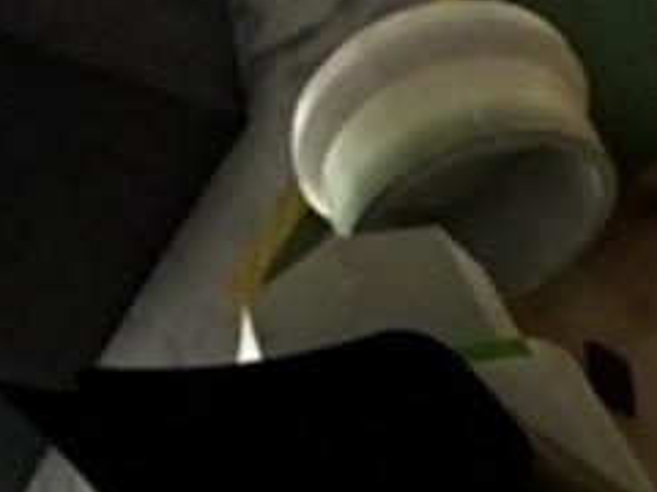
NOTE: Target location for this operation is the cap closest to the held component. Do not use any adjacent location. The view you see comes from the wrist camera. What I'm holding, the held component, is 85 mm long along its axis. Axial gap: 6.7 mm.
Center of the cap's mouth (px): (486, 235)
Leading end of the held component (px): (361, 317)
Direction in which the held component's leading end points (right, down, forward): [-0.38, -0.65, 0.66]
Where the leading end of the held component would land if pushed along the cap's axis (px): (345, 259)
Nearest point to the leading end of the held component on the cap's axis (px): (508, 290)

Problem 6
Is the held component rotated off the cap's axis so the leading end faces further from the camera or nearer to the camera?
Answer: Further

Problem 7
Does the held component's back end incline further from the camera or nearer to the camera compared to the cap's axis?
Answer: Nearer

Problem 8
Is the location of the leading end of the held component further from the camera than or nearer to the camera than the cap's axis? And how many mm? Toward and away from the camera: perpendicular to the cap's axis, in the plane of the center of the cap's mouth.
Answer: Nearer, 3.9 mm

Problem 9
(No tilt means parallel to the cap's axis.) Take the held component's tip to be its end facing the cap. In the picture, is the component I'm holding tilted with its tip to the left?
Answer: Yes
